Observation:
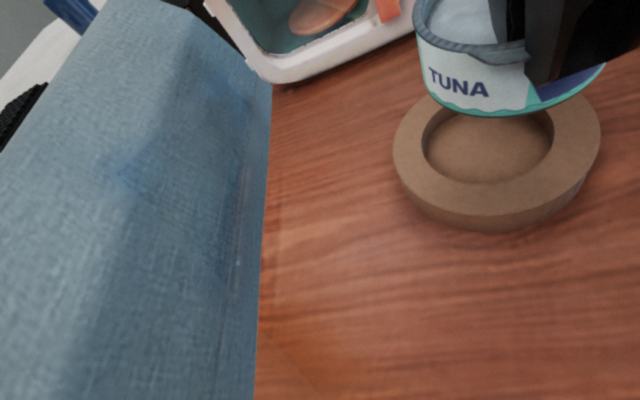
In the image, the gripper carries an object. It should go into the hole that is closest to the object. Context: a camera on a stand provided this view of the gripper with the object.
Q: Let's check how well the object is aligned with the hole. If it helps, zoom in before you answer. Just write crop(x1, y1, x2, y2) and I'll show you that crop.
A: crop(280, 0, 640, 360)
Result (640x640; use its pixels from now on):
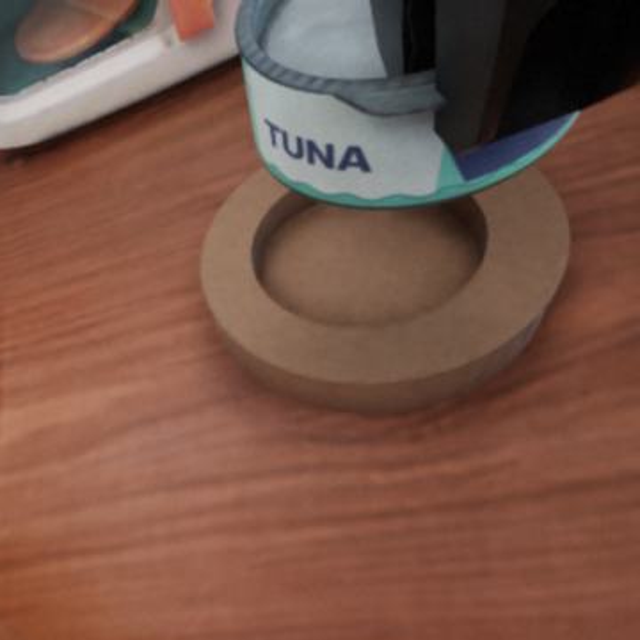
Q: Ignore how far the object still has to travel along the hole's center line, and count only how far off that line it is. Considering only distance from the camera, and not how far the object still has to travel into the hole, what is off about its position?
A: It is too close to the camera
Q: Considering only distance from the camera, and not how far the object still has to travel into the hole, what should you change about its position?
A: Move it farther from the camera
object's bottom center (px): (400, 107)
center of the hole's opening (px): (358, 239)
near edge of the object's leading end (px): (398, 213)
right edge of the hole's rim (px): (488, 231)
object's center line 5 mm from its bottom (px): (401, 89)
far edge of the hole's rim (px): (362, 163)
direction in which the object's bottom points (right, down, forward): [0.41, 0.47, 0.78]
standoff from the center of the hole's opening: 57 mm
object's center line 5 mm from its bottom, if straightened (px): (401, 89)
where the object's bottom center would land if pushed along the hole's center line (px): (389, 254)
